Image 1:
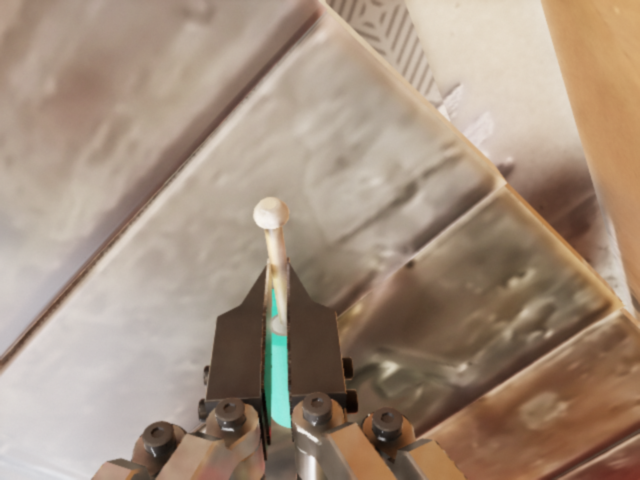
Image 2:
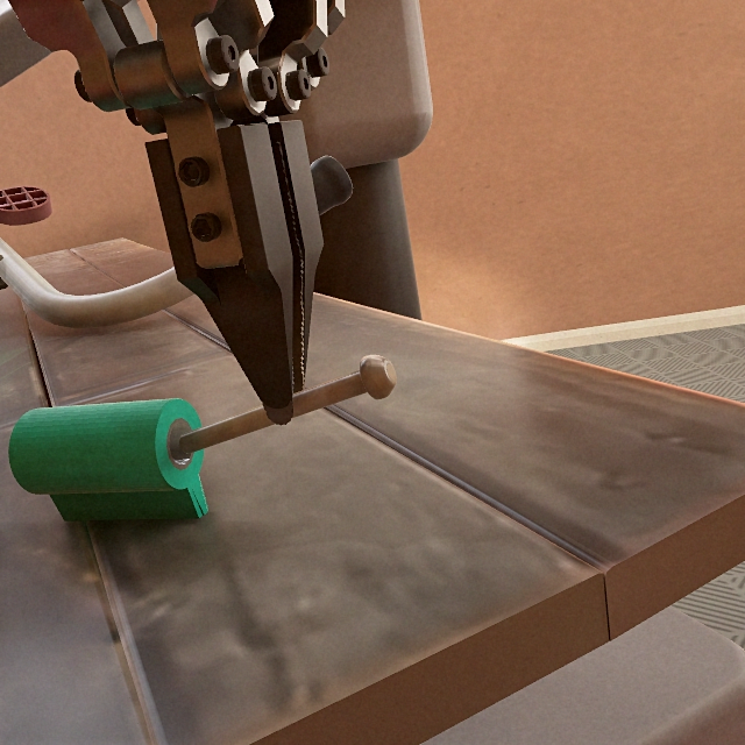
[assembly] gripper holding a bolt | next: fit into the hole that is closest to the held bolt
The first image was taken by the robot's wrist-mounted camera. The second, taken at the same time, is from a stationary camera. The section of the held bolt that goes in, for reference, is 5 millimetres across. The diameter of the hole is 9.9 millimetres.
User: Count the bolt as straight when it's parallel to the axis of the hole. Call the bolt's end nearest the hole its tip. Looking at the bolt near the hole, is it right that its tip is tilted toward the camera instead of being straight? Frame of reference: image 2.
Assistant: No

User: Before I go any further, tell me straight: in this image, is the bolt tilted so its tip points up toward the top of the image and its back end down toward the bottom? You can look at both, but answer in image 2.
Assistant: No

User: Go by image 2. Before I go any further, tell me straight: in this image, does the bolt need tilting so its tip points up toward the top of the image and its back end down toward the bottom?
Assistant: Yes

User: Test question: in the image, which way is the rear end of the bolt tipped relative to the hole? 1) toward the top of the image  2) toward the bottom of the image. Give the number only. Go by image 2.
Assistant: 1
